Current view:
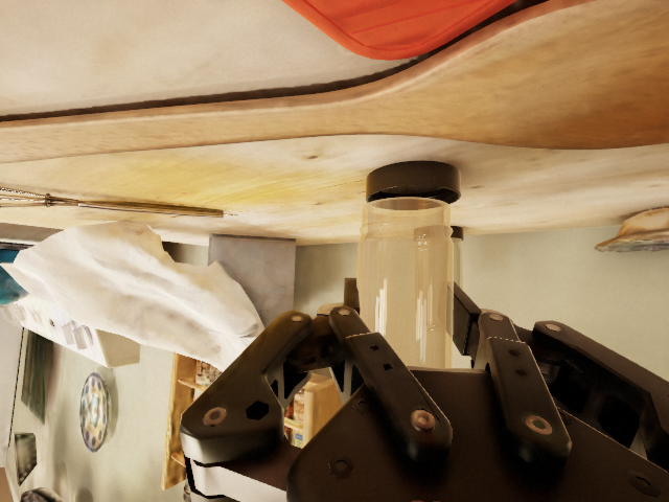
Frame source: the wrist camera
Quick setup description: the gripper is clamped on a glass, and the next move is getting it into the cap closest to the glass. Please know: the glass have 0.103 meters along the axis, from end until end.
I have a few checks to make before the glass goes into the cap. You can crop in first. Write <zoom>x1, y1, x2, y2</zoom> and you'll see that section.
<zoom>260, 140, 520, 400</zoom>
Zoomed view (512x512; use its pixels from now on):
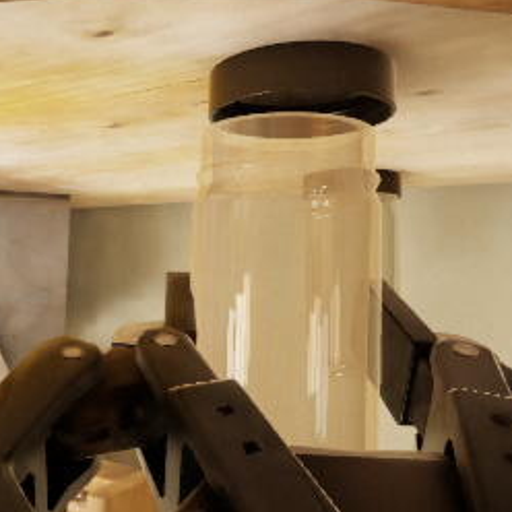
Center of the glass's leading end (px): [286, 135]
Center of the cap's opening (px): [298, 117]
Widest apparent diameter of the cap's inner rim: 178 px
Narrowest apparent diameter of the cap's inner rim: 47 px
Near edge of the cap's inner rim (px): [299, 90]
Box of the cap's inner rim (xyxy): [212, 90, 390, 138]
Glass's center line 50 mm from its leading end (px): [281, 325]
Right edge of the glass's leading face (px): [375, 134]
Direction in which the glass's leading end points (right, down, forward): [0.05, -0.99, 0.09]
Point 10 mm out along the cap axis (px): [298, 153]
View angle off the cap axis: 74.7°
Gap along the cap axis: 5.9 mm
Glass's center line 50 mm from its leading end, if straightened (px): [286, 325]
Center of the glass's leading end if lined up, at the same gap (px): [298, 139]
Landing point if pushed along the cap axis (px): [286, 113]

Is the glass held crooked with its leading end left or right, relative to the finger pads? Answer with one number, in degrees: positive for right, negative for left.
0.5

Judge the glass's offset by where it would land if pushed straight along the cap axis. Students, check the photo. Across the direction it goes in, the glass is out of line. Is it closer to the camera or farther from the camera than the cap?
Closer

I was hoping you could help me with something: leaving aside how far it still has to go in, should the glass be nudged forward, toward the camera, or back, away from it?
back

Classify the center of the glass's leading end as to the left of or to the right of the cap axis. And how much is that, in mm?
Left, 3.3 mm

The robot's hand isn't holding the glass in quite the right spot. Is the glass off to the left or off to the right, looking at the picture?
It's off to the left.

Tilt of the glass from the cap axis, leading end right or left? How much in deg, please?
Right, 1.4°
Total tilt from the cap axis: 1.4°
